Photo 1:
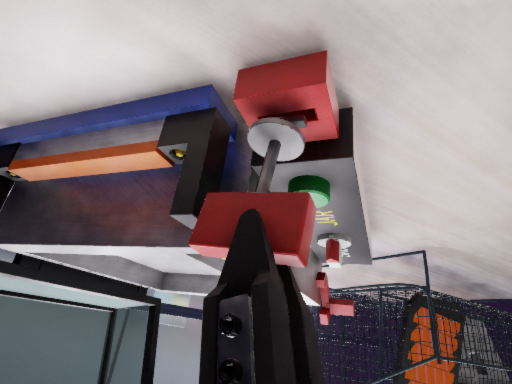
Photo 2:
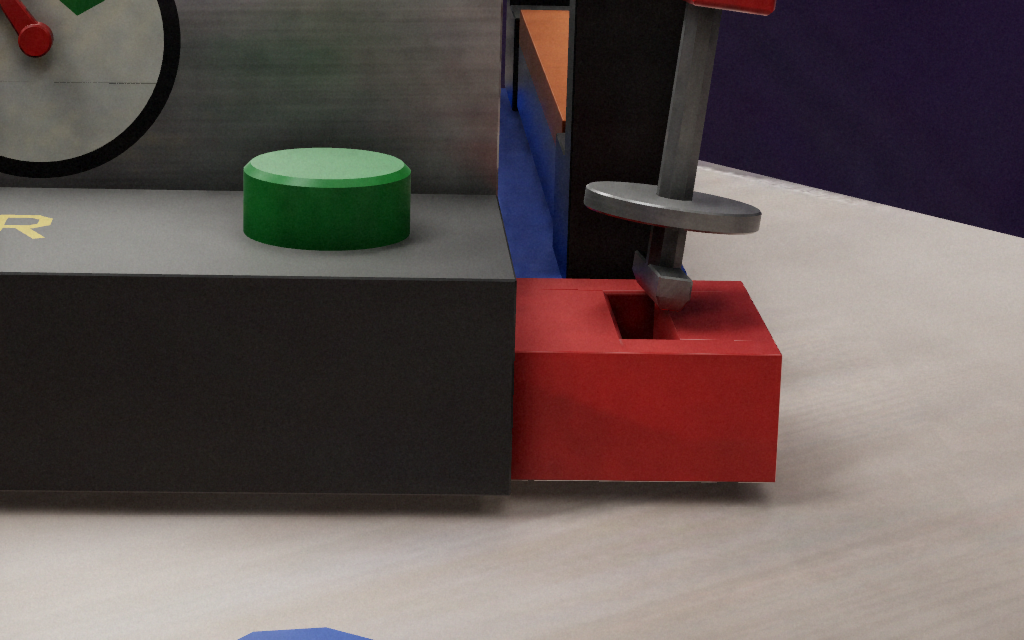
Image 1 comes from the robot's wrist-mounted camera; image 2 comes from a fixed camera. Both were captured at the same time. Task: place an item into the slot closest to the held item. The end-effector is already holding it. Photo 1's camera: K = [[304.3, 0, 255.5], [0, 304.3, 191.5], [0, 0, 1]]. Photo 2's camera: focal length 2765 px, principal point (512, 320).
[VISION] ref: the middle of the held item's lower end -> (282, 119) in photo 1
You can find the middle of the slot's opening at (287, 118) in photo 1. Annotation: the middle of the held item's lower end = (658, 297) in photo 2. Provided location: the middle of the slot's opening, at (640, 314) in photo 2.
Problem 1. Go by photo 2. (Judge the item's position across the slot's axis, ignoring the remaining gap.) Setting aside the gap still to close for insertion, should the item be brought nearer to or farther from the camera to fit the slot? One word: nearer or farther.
nearer
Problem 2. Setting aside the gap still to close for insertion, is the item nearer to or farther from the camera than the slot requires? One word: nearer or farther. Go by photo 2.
farther
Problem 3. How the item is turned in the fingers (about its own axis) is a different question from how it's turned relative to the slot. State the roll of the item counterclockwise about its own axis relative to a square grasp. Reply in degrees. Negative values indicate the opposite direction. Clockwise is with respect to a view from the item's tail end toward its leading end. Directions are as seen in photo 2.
-6
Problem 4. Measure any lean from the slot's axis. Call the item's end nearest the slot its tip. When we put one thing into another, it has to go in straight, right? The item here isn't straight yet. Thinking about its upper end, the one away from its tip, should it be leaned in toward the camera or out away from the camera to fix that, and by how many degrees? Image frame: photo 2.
In toward the camera, 6 degrees.
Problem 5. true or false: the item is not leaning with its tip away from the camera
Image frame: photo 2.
true
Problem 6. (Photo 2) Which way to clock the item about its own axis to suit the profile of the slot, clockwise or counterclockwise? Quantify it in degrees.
2° clockwise
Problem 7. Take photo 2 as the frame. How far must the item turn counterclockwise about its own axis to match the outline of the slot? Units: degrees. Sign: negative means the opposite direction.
-2
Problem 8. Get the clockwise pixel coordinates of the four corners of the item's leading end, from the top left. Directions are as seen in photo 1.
(257, 118), (305, 112), (307, 119), (261, 124)
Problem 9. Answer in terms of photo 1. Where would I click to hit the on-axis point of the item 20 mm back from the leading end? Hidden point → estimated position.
(272, 152)
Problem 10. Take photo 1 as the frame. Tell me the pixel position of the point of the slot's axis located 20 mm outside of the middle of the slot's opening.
(284, 154)
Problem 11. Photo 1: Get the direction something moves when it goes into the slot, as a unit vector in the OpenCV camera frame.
[0.12, -0.90, 0.42]
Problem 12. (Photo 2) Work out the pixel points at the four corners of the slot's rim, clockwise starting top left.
(605, 290), (656, 291), (676, 338), (622, 338)
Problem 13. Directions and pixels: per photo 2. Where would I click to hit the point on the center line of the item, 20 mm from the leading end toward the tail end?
(679, 163)
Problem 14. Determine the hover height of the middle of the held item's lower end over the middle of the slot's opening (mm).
2.1
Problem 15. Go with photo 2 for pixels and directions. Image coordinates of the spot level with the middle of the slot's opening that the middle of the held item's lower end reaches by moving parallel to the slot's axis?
(657, 311)
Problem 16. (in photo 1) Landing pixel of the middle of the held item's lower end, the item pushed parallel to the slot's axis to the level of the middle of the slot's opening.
(282, 115)
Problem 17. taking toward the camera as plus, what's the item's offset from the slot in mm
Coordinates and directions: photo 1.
+2.0 mm
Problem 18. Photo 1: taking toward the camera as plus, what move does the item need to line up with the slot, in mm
-2.0 mm
